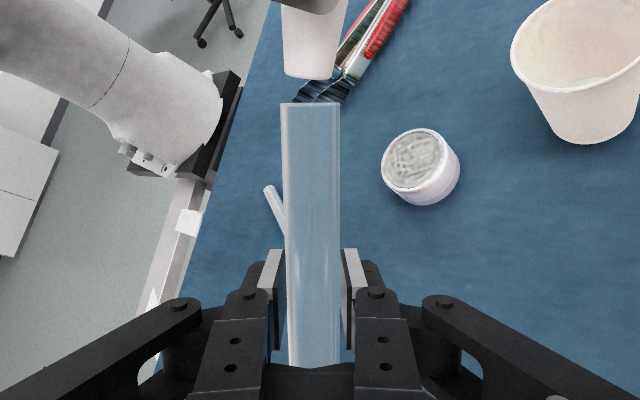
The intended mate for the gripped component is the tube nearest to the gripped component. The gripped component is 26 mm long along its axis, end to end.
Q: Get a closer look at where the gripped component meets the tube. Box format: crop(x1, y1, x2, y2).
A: crop(230, 0, 360, 130)
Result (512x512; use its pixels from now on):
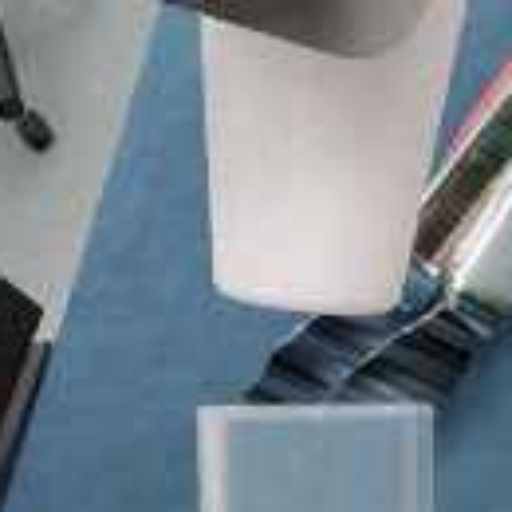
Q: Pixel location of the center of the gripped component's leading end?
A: (307, 298)
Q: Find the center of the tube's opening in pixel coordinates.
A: (315, 404)
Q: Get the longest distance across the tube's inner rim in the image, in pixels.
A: 209 px
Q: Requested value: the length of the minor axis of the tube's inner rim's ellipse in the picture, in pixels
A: 2 px
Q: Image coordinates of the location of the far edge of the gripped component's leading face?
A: (308, 285)
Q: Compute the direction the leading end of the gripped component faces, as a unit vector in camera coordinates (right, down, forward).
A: [-0.10, 0.90, 0.42]
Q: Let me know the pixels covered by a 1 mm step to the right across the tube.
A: 11.2
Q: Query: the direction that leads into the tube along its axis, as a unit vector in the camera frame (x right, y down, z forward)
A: [0.01, 0.97, 0.24]
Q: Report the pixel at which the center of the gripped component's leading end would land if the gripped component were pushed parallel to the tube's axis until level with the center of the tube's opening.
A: (308, 405)
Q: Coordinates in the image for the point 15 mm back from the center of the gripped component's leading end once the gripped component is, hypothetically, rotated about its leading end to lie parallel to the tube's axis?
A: (303, 101)
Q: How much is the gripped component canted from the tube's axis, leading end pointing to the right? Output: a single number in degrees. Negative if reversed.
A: -6
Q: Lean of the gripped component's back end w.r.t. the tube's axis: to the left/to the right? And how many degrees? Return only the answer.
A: right, 6 degrees
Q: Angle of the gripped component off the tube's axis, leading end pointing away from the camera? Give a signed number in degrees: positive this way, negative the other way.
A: 11
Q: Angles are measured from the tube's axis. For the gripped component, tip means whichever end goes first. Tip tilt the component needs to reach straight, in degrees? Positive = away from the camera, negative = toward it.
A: -11°
